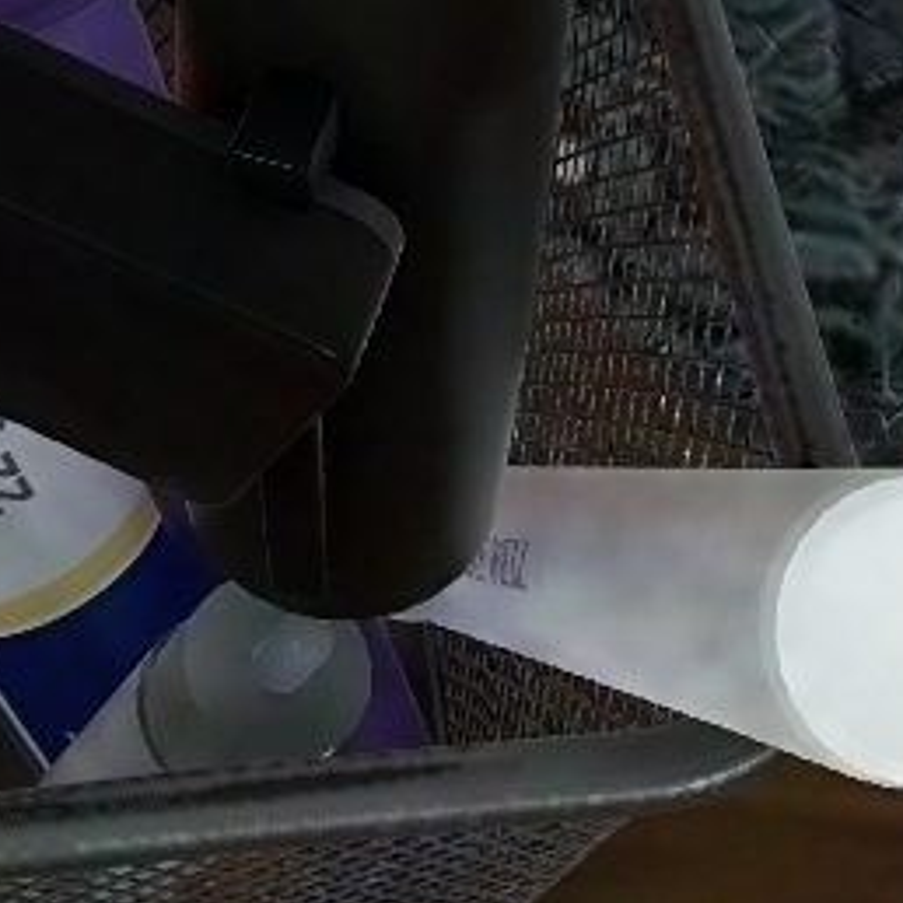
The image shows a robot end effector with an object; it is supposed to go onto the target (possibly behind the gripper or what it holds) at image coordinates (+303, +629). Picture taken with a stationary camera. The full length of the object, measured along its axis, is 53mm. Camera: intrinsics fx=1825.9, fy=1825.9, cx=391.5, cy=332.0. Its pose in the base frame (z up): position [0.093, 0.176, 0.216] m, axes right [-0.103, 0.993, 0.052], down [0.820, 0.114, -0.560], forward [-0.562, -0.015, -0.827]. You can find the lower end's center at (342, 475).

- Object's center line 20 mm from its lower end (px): (354, 282)
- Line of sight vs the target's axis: 25°
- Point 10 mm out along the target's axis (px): (305, 563)
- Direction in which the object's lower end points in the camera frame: [-0.05, 0.54, 0.84]
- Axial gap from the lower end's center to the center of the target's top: 22 mm
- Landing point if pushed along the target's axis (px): (333, 636)
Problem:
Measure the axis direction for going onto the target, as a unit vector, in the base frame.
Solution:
[0.00, 0.00, -1.00]
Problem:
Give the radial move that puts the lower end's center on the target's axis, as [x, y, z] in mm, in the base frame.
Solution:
[-0.3, -2.0, 0.0]
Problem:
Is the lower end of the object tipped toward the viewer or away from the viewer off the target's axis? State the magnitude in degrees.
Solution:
Away, 1°
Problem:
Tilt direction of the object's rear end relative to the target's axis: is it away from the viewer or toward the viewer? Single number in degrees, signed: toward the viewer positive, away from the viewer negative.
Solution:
1
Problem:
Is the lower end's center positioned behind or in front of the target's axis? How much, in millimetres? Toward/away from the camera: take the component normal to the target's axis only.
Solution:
0 mm
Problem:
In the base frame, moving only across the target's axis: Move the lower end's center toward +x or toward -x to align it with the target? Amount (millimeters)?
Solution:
0 mm
